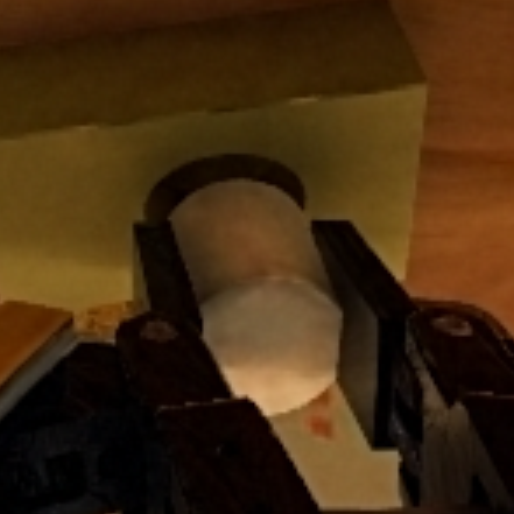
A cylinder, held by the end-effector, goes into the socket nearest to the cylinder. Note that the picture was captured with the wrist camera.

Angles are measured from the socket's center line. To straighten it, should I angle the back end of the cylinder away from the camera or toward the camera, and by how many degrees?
Away from the camera, 16 degrees
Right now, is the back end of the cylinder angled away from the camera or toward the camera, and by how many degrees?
Toward the camera, 16 degrees
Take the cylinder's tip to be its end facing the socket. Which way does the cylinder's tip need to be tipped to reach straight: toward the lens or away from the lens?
Toward the lens, by 16°.
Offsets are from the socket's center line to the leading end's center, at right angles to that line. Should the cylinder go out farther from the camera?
No
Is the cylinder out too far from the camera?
Yes
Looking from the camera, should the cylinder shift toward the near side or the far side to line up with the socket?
Near side
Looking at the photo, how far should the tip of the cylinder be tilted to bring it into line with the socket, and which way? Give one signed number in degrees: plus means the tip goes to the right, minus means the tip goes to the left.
3°
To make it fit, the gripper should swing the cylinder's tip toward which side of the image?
Right
